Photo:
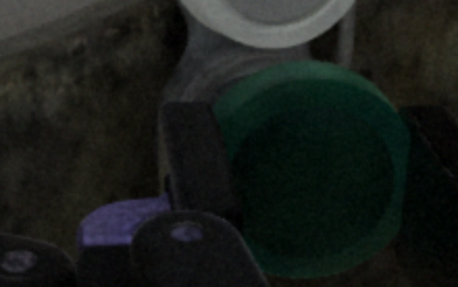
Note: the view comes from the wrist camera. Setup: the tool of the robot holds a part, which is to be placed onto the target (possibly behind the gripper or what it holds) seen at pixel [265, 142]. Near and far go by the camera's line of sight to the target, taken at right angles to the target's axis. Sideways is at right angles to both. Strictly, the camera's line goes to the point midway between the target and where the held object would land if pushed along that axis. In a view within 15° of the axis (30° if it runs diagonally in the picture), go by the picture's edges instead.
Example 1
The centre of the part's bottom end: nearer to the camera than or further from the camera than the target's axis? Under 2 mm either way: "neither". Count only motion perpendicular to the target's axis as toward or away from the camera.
neither
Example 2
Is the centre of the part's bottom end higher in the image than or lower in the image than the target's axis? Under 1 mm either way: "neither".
neither
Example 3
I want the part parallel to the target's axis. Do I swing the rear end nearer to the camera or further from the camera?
further
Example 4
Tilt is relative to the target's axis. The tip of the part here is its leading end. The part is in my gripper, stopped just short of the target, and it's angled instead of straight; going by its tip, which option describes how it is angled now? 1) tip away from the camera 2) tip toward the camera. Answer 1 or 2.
1
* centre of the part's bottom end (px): [298, 157]
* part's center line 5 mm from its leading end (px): [305, 172]
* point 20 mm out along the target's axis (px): [328, 180]
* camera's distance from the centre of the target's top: 18.3 cm
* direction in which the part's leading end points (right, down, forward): [-0.01, -0.33, 0.94]
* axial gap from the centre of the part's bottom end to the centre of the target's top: 10.3 mm
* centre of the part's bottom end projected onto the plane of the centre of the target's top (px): [268, 139]
